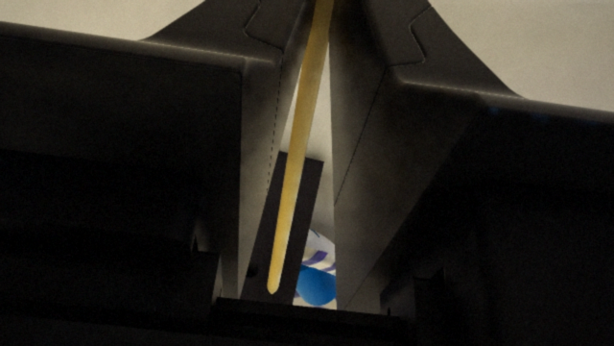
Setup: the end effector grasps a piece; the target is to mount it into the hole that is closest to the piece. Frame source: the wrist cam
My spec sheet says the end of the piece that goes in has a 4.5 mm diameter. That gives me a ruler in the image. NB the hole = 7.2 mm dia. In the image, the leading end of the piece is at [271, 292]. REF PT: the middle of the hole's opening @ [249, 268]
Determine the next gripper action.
Tilt the piece's tail end 7° nearer to the camera, pivoting on its leading end. Move the piece 10.0 mm to the left and 9.0 mm further from the camera. Then slide it straight in.
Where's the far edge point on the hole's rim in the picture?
[250, 260]
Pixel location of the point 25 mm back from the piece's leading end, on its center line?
[277, 260]
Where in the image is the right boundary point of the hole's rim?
[258, 269]
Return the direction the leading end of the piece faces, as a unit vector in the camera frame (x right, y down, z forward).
[-0.14, 0.65, 0.75]
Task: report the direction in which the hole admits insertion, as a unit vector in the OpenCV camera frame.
[-0.13, 0.55, 0.83]
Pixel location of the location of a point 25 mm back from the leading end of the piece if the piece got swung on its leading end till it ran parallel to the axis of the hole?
[276, 268]
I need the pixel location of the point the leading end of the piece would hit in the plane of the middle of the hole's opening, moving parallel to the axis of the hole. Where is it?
[271, 293]
